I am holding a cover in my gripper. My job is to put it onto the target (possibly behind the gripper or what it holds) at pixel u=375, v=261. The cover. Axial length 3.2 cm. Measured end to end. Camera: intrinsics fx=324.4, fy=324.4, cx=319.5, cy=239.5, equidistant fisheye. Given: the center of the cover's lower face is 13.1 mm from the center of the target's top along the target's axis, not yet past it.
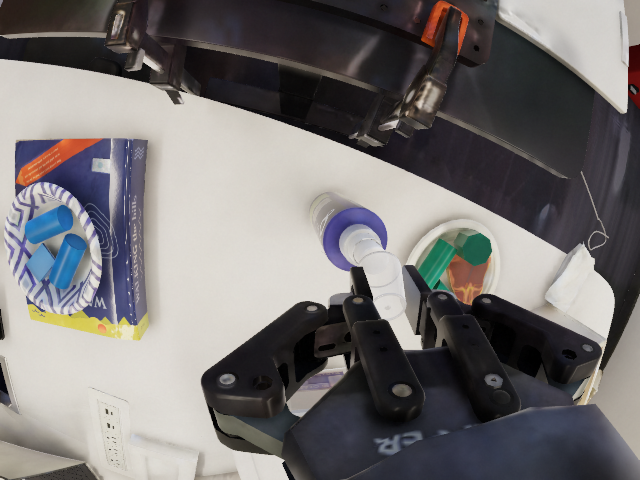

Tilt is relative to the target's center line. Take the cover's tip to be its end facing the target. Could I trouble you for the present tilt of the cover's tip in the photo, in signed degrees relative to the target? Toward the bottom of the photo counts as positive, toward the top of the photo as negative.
-18°
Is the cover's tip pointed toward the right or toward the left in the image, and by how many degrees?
Toward the right, 6°
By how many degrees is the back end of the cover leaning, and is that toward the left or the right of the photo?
6°, toward the left.
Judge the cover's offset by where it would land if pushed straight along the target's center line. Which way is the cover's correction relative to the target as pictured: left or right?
Right
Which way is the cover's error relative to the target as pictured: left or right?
Left
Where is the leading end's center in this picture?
(378, 269)
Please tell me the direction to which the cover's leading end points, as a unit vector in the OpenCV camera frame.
[0.00, -0.52, 0.85]
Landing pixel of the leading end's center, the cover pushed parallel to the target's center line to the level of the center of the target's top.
(372, 262)
